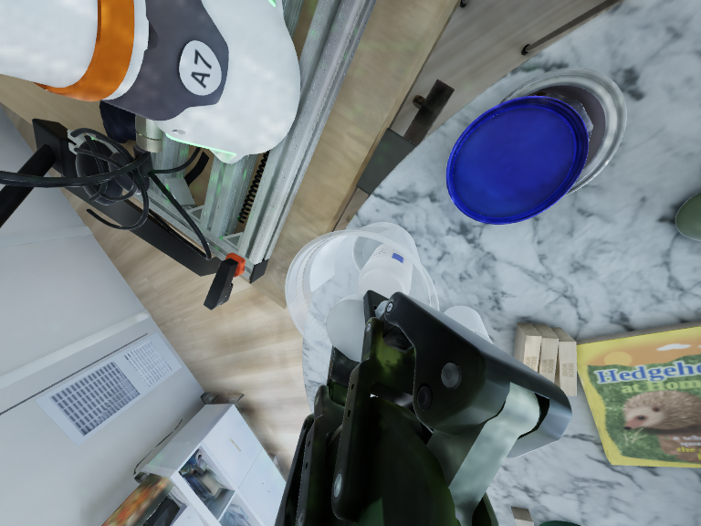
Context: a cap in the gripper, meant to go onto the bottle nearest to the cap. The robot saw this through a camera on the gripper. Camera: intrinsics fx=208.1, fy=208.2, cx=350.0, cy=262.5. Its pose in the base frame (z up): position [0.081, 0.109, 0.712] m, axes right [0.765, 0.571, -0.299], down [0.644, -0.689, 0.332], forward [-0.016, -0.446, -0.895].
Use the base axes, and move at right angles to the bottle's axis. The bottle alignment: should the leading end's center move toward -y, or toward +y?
+y
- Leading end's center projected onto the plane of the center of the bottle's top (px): (371, 299)
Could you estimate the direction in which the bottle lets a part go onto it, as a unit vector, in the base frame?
[0.00, 0.00, -1.00]
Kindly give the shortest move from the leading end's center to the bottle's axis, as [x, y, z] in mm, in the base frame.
[1.6, 10.7, 0.0]
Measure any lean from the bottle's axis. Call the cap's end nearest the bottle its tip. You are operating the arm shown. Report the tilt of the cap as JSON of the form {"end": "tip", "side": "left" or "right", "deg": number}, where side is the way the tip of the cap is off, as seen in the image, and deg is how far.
{"end": "tip", "side": "right", "deg": 6}
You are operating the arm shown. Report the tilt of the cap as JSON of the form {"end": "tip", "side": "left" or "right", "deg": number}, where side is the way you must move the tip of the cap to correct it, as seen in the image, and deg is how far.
{"end": "tip", "side": "left", "deg": 6}
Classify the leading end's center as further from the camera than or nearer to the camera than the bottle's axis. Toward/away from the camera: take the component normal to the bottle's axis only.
Further
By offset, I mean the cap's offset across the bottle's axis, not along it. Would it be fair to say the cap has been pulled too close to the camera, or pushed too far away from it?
pushed
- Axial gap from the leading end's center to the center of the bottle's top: 36.9 mm
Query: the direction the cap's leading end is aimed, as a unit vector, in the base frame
[0.15, -0.09, -0.98]
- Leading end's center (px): (361, 323)
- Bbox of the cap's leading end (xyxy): [333, 293, 392, 352]
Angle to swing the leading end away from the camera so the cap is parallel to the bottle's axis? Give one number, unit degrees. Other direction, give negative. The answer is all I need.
-8
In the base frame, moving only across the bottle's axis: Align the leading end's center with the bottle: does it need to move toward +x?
Yes
